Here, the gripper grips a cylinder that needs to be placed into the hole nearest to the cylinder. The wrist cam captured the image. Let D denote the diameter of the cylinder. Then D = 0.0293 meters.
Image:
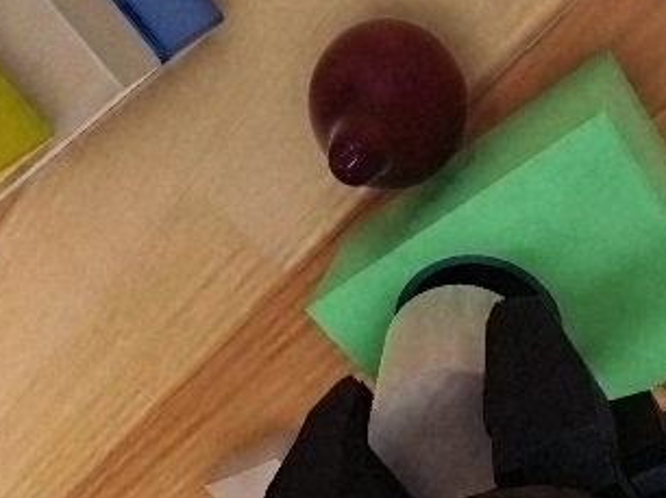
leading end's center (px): (459, 350)
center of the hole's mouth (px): (477, 331)
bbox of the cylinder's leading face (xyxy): [385, 283, 534, 411]
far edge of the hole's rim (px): (461, 389)
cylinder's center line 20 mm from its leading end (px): (456, 408)
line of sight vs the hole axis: 34°
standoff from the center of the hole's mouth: 0.0075 m
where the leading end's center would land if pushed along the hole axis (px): (465, 330)
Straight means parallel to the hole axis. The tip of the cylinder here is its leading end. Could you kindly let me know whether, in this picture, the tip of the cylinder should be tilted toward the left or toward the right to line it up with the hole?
The tip should be tilted toward the right.
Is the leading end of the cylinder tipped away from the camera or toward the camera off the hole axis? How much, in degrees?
away, 5°
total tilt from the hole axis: 8°
